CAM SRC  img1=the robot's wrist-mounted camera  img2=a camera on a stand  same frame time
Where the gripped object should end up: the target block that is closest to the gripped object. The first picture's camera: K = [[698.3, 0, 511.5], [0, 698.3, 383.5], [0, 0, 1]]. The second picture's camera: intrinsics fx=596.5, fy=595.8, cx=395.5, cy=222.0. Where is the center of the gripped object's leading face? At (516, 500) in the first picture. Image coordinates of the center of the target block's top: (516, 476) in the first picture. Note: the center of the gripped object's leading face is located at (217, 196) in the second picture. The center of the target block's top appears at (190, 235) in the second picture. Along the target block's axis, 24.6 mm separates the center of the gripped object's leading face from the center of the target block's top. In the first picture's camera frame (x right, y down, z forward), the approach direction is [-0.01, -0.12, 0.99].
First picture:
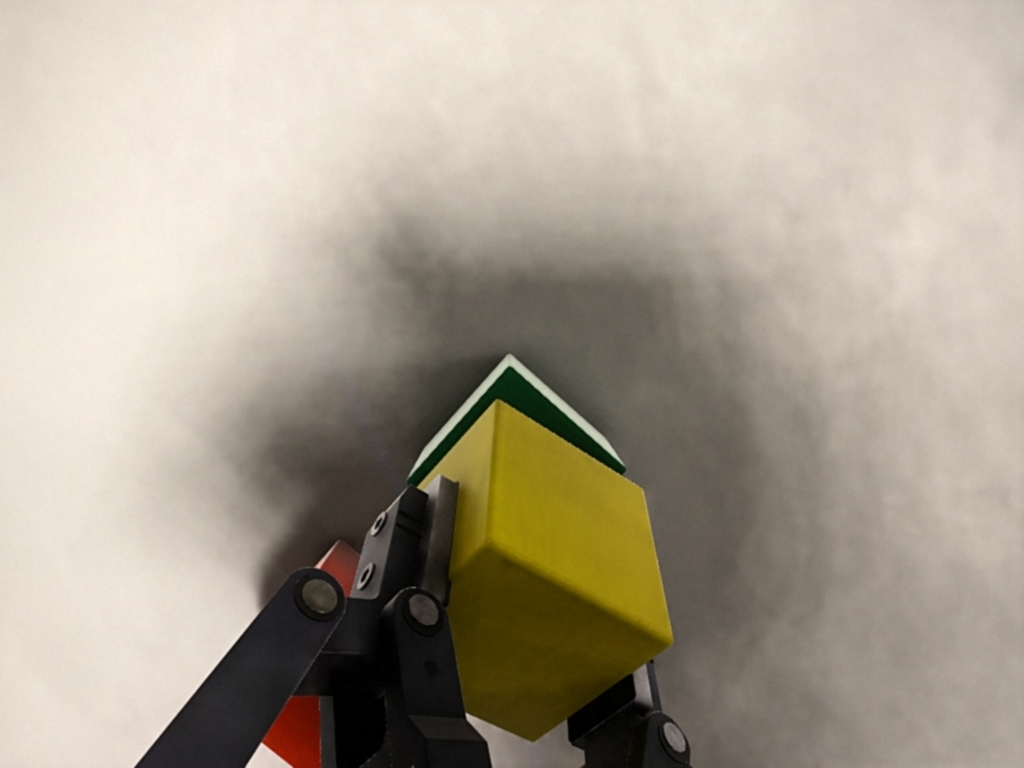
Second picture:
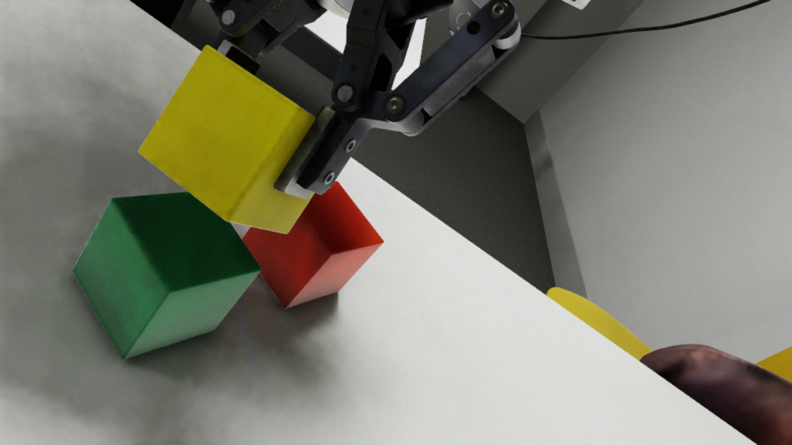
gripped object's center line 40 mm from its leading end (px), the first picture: (514, 620)
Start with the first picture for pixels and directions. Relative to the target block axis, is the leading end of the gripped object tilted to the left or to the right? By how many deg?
right, 1.5°
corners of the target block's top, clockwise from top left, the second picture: (110, 196), (208, 188), (263, 269), (168, 292)
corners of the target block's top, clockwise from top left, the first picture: (509, 363), (629, 469), (522, 584), (403, 483)
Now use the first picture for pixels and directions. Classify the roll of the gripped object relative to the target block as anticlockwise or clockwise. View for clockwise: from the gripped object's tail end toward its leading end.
anticlockwise
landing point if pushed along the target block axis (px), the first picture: (515, 477)
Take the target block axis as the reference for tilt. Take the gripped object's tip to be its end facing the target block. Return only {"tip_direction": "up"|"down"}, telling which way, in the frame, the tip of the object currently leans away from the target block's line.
{"tip_direction": "up"}
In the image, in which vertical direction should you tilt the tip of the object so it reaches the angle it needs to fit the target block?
Down
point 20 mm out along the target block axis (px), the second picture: (211, 204)
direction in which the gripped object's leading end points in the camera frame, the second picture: [-0.56, 0.83, 0.06]
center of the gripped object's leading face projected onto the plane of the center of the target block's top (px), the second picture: (191, 234)
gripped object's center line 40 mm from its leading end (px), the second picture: (270, 114)
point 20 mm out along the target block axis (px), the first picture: (516, 494)
